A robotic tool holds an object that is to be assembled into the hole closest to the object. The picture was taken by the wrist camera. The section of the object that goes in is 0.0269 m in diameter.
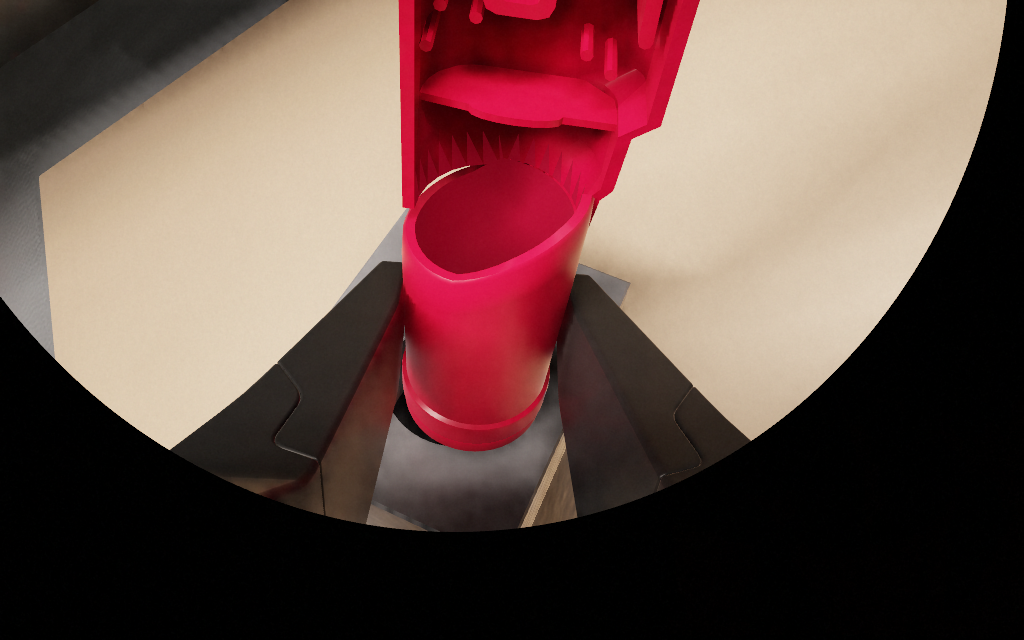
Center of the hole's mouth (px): (459, 379)
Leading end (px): (473, 391)
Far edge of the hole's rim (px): (463, 320)
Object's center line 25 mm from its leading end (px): (483, 314)
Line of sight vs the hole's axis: 31°
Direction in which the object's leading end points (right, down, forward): [-0.10, 0.59, 0.80]
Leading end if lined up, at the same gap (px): (459, 378)
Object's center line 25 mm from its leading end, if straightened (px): (479, 314)
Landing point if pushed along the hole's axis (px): (473, 392)

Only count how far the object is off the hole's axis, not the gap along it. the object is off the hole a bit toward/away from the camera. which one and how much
toward, 2.7 mm

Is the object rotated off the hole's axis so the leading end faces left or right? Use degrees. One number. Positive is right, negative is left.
-1

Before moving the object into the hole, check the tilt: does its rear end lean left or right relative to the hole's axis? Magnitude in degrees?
1° right
